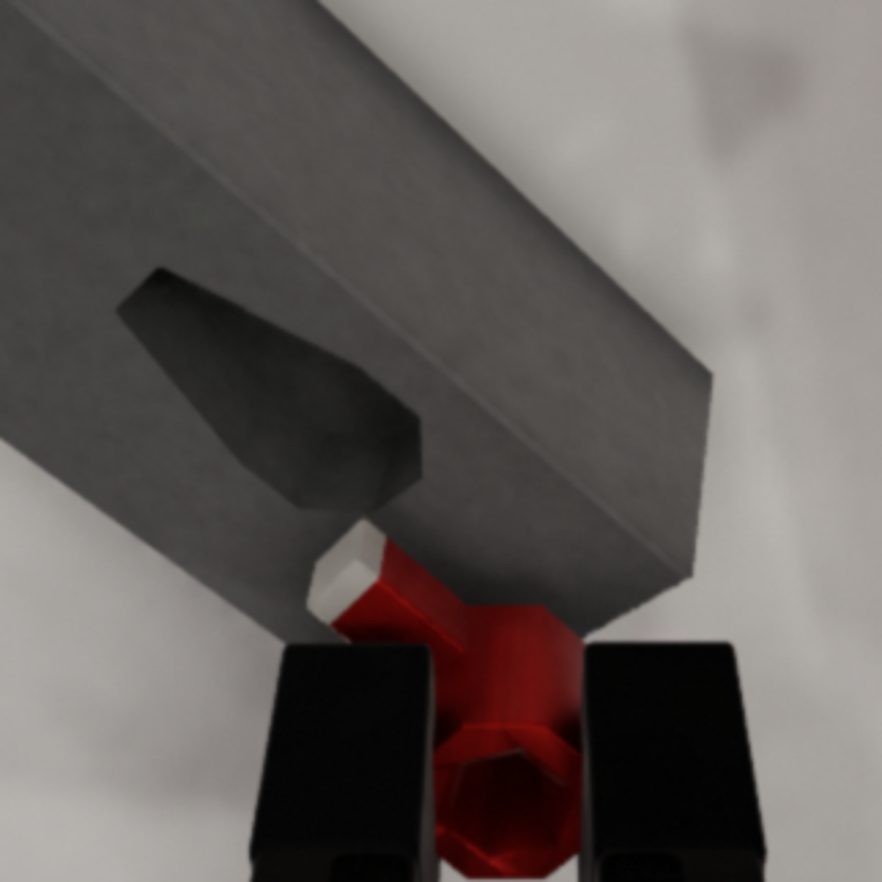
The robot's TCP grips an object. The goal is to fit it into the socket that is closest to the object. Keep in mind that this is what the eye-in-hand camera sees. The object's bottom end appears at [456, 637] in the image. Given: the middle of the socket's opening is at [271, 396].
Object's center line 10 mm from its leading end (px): [451, 719]
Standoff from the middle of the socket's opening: 9.1 mm
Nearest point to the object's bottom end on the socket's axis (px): [235, 486]
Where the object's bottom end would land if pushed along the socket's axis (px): [478, 545]

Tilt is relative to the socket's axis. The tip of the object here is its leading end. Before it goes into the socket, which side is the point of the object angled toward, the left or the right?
It's angled toward the left.

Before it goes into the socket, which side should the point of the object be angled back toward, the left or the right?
It should be angled back toward the right.

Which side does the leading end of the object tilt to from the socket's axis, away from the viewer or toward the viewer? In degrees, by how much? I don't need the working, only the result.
Away, 18°

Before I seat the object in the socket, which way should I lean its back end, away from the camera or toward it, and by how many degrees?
Away from the camera, by 18 degrees.

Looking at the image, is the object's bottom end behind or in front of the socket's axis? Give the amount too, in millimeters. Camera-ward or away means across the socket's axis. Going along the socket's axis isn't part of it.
Behind, 7.5 mm
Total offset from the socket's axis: 18.5 mm
